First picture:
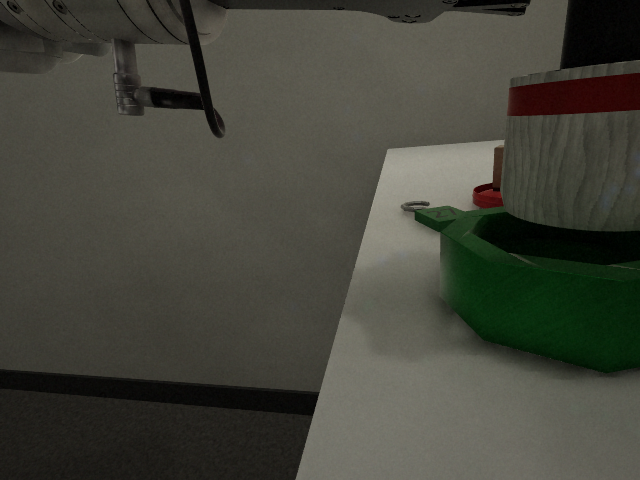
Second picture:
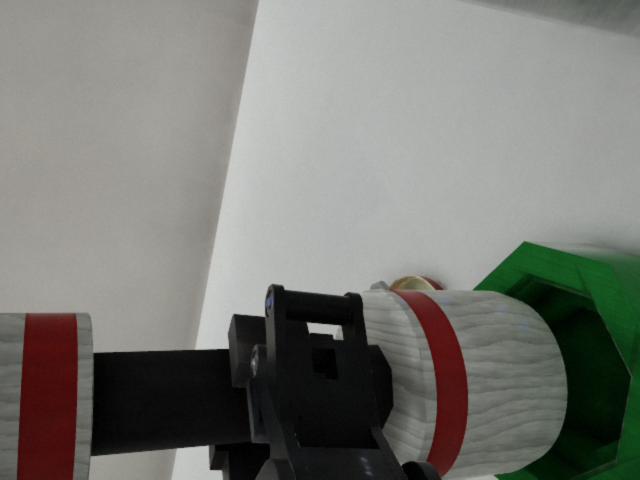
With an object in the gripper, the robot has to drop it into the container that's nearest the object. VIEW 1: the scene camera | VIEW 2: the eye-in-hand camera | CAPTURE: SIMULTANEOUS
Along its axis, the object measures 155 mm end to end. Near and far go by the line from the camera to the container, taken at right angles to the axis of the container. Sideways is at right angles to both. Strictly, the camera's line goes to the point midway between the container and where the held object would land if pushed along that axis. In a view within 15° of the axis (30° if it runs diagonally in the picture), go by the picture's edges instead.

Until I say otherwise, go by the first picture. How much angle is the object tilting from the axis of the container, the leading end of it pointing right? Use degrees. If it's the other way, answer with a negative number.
-1
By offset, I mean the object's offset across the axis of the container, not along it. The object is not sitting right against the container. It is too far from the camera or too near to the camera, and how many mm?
Too far from the camera, by 8 mm.
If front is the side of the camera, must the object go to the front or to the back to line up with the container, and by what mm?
To the front, 8 mm.
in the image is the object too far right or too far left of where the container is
too far right
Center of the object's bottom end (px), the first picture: x=580, y=210
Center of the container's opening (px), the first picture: x=563, y=230
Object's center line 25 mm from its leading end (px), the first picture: x=592, y=137
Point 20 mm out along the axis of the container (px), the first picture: x=571, y=173
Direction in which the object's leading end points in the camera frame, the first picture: [0.08, 0.94, 0.33]
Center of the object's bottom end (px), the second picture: x=506, y=378
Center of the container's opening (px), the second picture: x=541, y=378
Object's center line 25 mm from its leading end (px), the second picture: x=436, y=382
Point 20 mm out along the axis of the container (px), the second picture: x=486, y=382
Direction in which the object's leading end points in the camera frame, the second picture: [0.91, 0.04, 0.41]
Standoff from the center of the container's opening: 5 mm
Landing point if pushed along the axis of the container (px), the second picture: x=520, y=377
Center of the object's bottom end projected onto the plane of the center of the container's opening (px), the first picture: x=578, y=225
